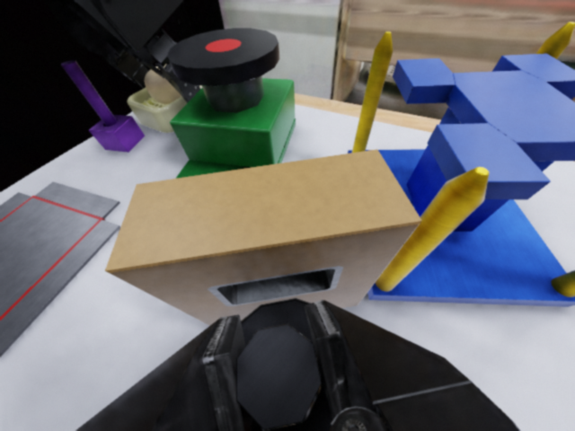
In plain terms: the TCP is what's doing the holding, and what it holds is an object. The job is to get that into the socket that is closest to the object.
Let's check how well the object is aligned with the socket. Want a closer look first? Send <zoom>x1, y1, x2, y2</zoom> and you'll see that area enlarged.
<zoom>210, 211, 430, 431</zoom>
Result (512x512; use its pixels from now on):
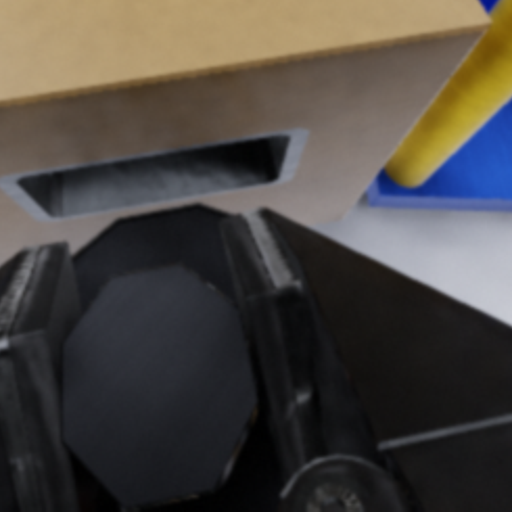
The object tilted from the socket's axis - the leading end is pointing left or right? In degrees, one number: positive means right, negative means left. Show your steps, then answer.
Leading end at (166, 233)
30 mm back along its center line: (190, 415)
If it were straight, that would be at (188, 416)
The difference has a component of 2.3 px right
At about 5.9 px/mm, that's 2.3 / 5.9 = 0.4 mm
Its tail end leans asin(0.4 / 30) = 1° that way, so its leading end points left
=> -1
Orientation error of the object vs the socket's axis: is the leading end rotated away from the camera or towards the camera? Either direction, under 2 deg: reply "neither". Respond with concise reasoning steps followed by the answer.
If it were straight, the object would be seen about 77° from end-on
It's seen about 71° from end-on
Its tail end leans 77 - 71 = 6° towards the camera, so its leading end points away from the camera
=> Away
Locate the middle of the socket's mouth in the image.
(160, 180)
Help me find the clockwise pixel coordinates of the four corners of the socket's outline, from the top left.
(11, 178), (292, 132), (277, 181), (53, 219)
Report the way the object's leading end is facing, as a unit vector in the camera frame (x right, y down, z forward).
[-0.15, -0.73, 0.67]
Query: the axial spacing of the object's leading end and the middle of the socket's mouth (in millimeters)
11.0
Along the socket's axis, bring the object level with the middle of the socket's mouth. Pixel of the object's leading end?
(159, 181)
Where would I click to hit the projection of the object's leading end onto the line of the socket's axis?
(167, 233)
